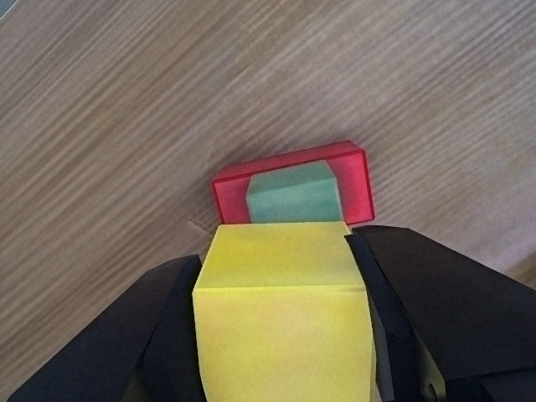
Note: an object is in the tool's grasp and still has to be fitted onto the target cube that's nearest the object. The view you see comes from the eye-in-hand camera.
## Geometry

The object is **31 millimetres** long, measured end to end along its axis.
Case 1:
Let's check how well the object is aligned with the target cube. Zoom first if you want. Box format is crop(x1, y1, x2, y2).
crop(70, 112, 360, 402)
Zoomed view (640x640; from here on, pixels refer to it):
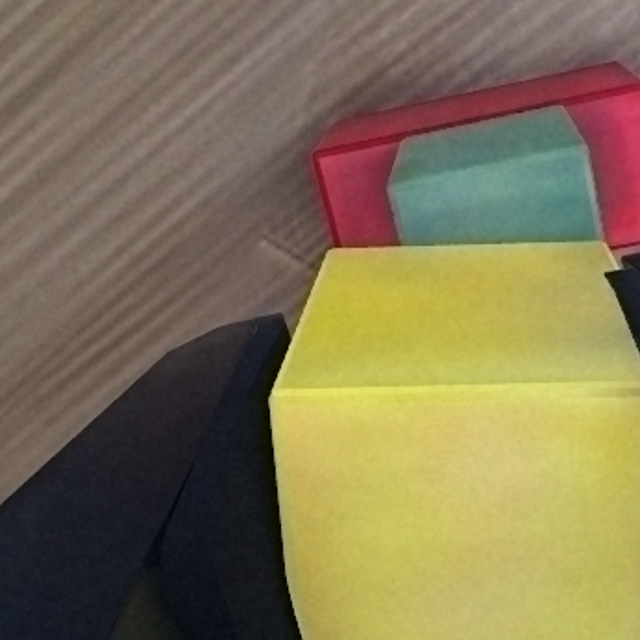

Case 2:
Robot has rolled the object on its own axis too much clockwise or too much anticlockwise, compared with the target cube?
clockwise

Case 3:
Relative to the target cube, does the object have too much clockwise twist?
Yes.

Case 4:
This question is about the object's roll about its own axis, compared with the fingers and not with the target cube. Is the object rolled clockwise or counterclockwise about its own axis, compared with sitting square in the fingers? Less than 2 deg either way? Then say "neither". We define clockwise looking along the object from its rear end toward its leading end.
clockwise

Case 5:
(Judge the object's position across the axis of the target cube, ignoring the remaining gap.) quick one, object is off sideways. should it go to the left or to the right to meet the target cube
to the right

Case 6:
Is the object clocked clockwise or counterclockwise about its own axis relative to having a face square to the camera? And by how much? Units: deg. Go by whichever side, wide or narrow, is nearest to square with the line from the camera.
1 deg clockwise
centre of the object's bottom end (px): x=469, y=369
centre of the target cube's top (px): x=505, y=259
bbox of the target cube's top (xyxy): [383, 140, 623, 368]
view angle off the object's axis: 27 deg
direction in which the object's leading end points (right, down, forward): [0.01, -0.28, 0.96]
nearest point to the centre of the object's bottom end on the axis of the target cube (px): x=520, y=369
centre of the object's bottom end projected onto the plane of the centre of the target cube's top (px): x=468, y=259
